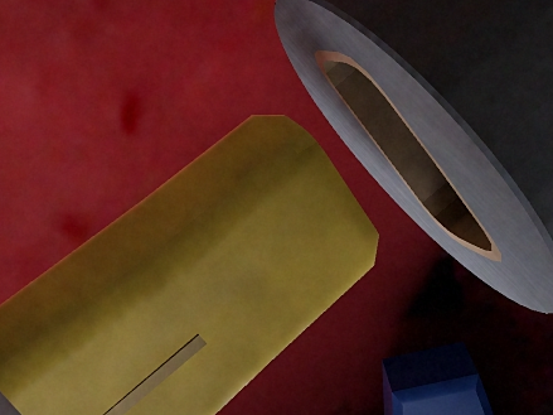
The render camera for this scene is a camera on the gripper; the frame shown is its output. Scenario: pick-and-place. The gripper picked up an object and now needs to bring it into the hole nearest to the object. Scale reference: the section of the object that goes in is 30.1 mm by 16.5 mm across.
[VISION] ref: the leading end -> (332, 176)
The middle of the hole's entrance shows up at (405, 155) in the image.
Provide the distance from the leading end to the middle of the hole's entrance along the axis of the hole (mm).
8.4

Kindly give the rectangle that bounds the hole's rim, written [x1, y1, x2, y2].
[324, 60, 491, 250]

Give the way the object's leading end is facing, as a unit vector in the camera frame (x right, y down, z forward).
[0.77, -0.64, 0.02]

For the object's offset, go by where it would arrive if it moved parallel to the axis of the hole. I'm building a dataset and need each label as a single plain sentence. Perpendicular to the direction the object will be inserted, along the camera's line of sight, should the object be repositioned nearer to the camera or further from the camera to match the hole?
It should be repositioned nearer to the camera.

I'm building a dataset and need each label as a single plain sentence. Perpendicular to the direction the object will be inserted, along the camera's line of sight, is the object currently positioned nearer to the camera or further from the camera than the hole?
It is positioned further from the camera.

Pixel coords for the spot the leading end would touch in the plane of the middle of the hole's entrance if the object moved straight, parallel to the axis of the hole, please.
(379, 137)

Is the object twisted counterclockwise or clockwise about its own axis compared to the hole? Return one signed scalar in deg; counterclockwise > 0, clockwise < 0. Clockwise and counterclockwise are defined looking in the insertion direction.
-19

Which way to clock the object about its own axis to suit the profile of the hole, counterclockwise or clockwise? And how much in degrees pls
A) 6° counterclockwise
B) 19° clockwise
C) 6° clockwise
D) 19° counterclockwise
D

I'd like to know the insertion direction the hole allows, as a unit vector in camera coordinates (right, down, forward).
[0.77, -0.64, 0.01]
